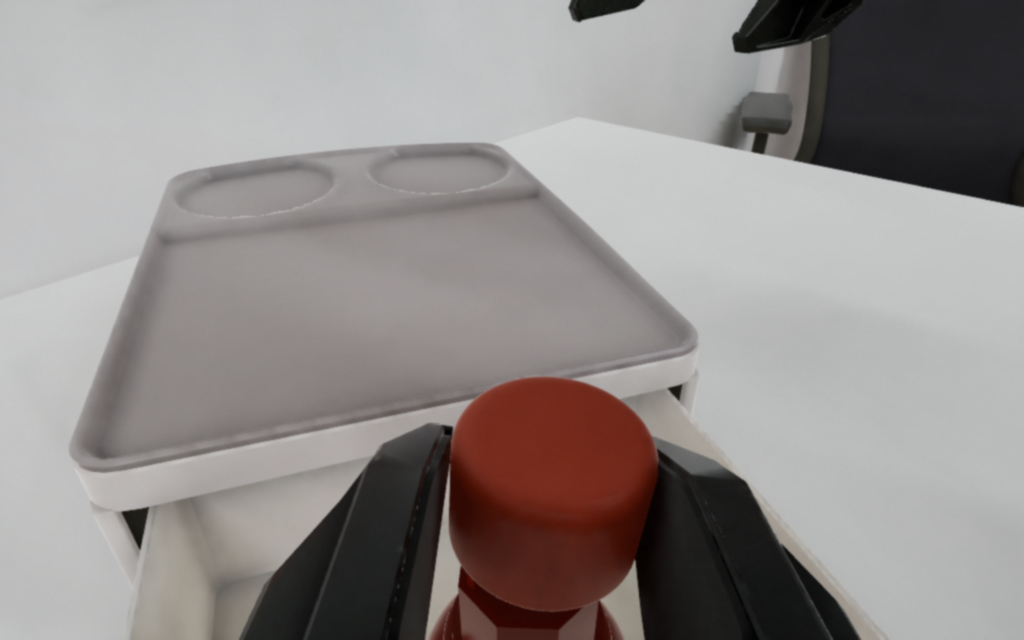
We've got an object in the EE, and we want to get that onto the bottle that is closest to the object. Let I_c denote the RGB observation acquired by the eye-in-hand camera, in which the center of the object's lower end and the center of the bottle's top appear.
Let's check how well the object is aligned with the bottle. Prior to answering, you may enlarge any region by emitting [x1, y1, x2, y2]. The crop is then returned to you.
[410, 350, 700, 640]
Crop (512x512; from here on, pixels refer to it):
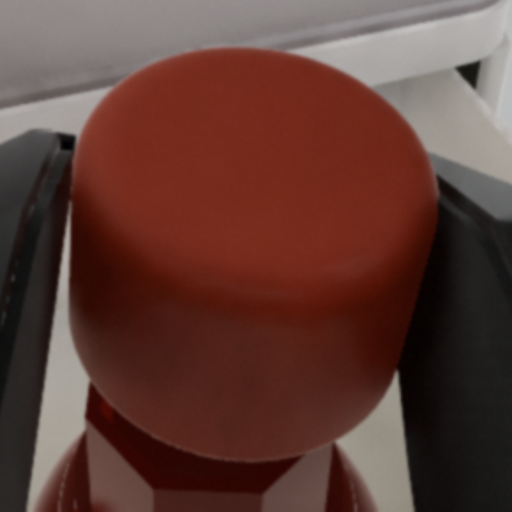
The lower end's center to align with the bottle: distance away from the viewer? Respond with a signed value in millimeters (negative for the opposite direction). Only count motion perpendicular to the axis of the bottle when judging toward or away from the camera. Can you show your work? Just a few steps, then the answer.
Lower end at (234, 310), bottle at (211, 375)
Gap along the axis ≈ 9.8 mm
Pushed straight on, it lands at (231, 377)
Its miss has a component of 1.6 px toward the viewer
Scale that way ≈ 8.89 px/mm
Offset = 1.6 / 8.89 = 0.2 mm
Final answer: 0.2
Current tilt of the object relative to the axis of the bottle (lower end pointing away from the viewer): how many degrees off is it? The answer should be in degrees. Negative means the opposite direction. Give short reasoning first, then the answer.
If it were straight, the object would be seen about 40° from end-on
It's seen about 40° from end-on
Its upper end leans 40 - 40 = 0°
Final answer: 0
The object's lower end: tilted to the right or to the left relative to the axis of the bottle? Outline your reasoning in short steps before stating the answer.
Lower end at (234, 310)
20 mm back along its center line: (258, 149)
If it were straight, that would be at (240, 146)
The difference has a component of 18.0 px to the right
At about 12.18 px/mm, that's 18.0 / 12.18 = 1.5 mm
Its upper end leans asin(1.5 / 20) = 4° that way, so its lower end points to the left
Final answer: Left
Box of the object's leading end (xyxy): [69, 190, 398, 464]
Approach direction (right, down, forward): [0.00, 0.85, 0.53]
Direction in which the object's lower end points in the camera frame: [-0.07, 0.84, 0.54]
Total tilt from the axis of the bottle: 4°
